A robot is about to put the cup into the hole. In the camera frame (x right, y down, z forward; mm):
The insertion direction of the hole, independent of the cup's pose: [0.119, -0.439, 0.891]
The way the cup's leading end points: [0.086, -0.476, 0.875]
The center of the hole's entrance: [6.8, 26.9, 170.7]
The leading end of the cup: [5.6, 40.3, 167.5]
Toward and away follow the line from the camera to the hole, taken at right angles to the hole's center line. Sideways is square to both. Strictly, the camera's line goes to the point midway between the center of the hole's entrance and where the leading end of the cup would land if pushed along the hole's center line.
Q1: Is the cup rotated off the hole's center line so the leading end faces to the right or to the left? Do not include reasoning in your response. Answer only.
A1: Left
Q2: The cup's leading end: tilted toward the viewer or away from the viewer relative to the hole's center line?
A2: Toward
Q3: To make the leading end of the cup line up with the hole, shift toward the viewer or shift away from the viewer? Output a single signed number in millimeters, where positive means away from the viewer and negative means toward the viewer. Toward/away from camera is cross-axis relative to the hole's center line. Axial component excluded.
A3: -10.5
